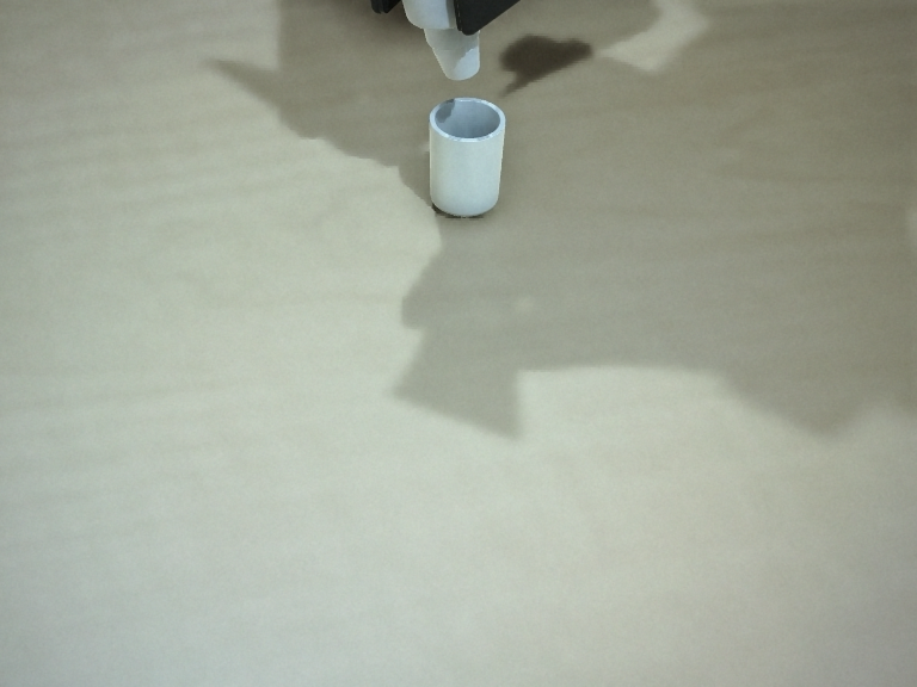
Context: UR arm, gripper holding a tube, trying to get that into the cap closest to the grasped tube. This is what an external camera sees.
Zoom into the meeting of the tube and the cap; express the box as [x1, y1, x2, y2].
[360, 0, 600, 240]
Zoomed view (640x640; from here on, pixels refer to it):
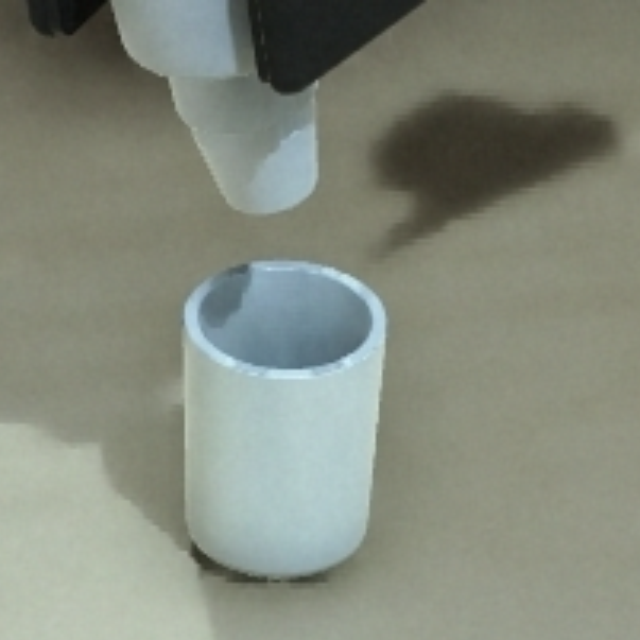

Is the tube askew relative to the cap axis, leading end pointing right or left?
Right

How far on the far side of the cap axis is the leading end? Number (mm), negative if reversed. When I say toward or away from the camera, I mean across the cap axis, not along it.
-2.3

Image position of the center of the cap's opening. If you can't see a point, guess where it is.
x=284, y=318

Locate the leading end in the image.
x=272, y=192

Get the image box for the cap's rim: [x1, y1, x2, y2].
[197, 269, 371, 368]

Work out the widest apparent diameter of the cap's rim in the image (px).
174

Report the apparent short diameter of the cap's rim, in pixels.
99

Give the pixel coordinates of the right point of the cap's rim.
x=372, y=321

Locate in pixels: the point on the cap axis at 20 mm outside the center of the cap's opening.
x=291, y=91

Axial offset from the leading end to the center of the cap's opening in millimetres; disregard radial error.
12.7 mm

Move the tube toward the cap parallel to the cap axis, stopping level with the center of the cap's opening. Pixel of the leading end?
x=268, y=335

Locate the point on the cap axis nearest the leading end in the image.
x=289, y=175

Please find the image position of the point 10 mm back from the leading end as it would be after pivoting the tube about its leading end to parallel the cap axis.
x=276, y=76

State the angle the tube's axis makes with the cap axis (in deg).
13.3
